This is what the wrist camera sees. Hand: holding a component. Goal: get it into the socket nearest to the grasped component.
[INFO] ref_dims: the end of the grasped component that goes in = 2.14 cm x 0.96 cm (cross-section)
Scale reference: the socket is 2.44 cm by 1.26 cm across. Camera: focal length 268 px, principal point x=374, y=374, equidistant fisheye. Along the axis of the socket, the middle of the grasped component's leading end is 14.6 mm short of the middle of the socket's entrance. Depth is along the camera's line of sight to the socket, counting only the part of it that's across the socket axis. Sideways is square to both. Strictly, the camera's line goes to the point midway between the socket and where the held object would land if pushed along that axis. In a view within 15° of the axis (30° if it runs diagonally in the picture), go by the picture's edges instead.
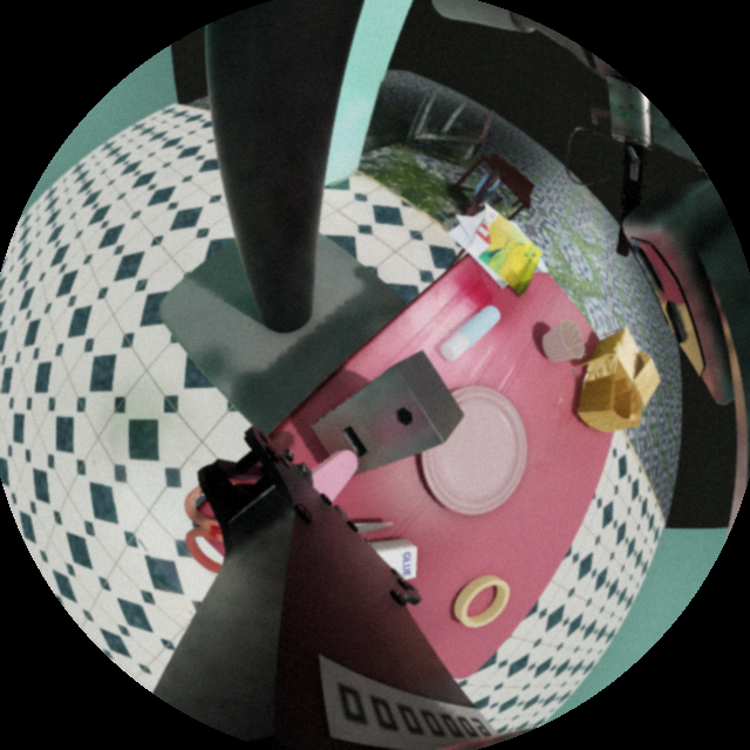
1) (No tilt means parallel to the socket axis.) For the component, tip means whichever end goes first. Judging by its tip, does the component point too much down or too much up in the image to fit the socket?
up

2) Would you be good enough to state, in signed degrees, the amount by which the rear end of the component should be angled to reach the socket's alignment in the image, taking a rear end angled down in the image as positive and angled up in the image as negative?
-5°

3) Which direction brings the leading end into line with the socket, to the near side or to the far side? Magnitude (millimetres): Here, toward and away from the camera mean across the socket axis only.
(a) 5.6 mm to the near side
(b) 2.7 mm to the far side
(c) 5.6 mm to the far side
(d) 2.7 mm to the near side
c

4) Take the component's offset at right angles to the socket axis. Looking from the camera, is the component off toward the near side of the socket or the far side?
Near side
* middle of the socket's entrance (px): x=354, y=442
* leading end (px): x=351, y=455
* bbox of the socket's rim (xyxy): [341, 425, 369, 457]
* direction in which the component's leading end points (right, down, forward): [0.50, -0.36, 0.78]
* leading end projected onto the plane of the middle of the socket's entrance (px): x=364, y=445
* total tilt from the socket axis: 5°
